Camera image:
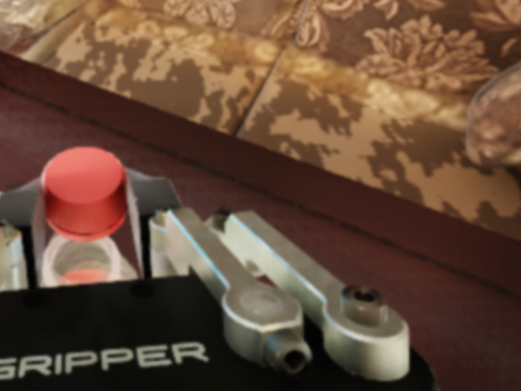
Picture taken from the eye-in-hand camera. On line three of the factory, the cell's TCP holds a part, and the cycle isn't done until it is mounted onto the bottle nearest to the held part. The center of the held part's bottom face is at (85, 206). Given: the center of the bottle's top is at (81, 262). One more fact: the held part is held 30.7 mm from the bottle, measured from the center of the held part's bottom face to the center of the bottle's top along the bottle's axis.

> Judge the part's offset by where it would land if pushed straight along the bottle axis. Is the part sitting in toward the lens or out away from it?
out
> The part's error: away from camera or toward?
Away from the camera.
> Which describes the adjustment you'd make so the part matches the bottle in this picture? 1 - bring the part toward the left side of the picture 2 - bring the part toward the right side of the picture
1
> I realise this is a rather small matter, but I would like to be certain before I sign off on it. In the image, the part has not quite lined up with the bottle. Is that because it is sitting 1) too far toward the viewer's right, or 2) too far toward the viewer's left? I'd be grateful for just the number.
1
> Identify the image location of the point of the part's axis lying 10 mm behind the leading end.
(84, 188)
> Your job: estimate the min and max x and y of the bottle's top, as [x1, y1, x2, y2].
[42, 227, 120, 304]
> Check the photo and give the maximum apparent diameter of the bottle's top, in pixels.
80
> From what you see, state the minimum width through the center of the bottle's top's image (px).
77
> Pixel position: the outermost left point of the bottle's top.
(41, 268)
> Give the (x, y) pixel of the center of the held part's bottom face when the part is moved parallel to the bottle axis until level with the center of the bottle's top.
(90, 249)
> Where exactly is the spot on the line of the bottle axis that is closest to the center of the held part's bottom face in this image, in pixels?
(75, 221)
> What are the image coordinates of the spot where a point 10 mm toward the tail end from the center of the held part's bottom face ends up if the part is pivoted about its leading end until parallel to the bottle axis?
(84, 190)
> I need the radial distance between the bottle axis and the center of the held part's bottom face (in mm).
6.9
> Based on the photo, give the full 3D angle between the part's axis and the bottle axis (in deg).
7
